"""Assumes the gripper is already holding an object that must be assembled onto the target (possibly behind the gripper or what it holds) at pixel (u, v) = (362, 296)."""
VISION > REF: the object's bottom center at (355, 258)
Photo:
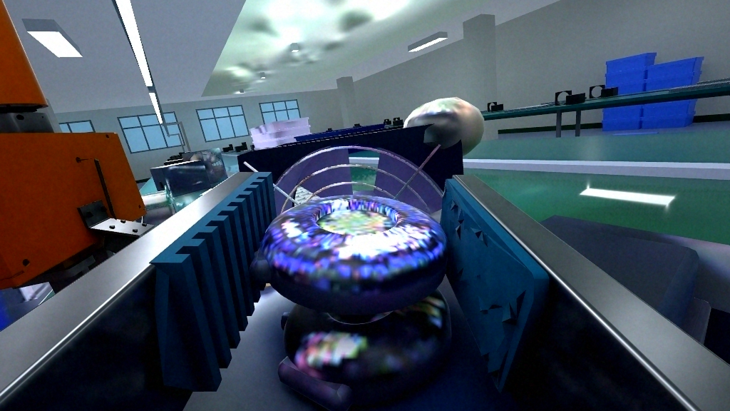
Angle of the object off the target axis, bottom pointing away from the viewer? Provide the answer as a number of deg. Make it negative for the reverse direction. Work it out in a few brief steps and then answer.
Bottom at (355, 258)
10 mm back along its center line: (356, 222)
If it were straight, that would be at (349, 222)
The difference has a component of 1.3 px toward the viewer
At about 1.3 px/mm, that's 1.3 / 1.3 = 1.0 mm
Its upper end leans asin(1.0 / 10) = 6° that way, so its bottom points away from the viewer
Answer: 6
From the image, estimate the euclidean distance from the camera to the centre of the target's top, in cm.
8.2 cm
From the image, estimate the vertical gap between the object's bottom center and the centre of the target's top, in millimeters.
11.8 mm
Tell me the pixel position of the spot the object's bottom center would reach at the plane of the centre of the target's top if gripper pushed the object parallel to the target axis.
(362, 297)
